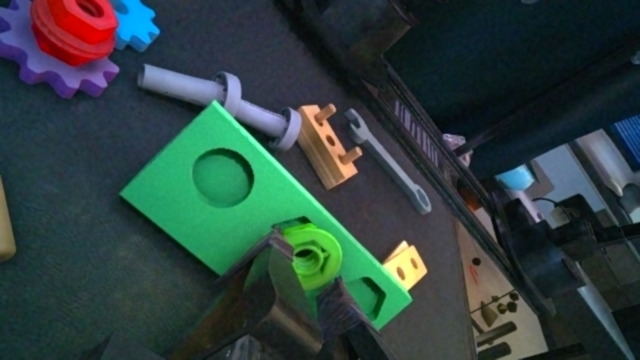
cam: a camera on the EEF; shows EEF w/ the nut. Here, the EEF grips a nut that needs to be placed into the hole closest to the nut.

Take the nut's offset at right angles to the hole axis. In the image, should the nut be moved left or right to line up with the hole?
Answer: Left
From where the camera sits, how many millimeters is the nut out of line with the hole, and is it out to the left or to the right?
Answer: 3.3 mm, to the right
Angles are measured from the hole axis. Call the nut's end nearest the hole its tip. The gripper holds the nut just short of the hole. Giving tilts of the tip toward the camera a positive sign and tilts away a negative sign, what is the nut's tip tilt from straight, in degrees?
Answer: +7.1°
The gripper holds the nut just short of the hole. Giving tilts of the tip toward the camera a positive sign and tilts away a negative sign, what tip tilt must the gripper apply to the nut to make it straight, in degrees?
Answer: -7.1°
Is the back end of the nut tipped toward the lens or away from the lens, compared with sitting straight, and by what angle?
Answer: Away from the lens, 7.1°
